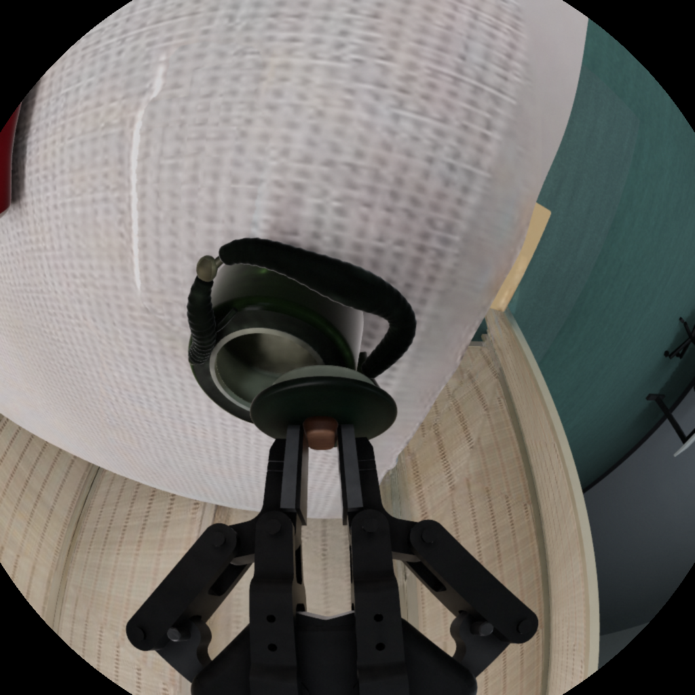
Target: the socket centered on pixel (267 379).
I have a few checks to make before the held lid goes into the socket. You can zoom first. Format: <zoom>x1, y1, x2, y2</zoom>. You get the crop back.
<zoom>120, 220, 480, 580</zoom>
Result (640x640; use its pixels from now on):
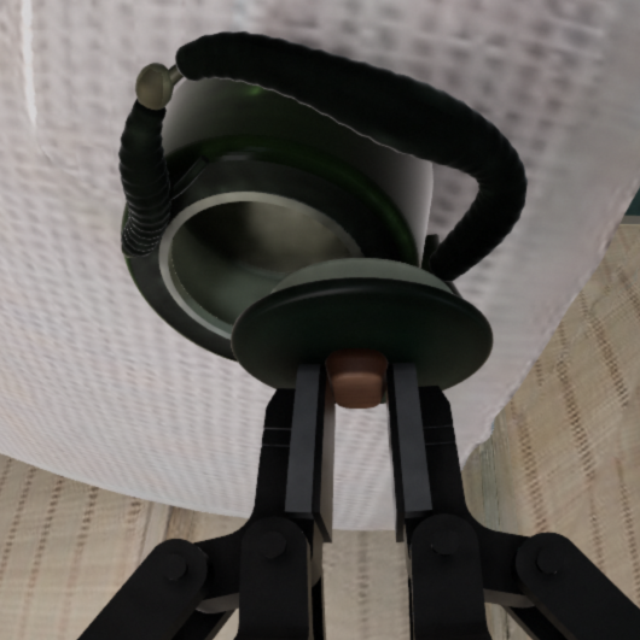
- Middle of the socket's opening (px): [261, 282]
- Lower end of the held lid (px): [361, 312]
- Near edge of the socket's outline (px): [266, 202]
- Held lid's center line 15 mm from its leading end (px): [362, 367]
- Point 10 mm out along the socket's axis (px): [255, 310]
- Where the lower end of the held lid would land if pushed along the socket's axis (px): [362, 280]
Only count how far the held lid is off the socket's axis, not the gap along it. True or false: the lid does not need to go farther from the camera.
False
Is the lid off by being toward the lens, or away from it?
Toward the lens, 7 mm.
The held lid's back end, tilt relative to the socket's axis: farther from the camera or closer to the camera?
Farther
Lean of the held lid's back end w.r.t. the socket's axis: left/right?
Right
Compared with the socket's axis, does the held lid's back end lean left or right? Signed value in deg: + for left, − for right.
-3.6
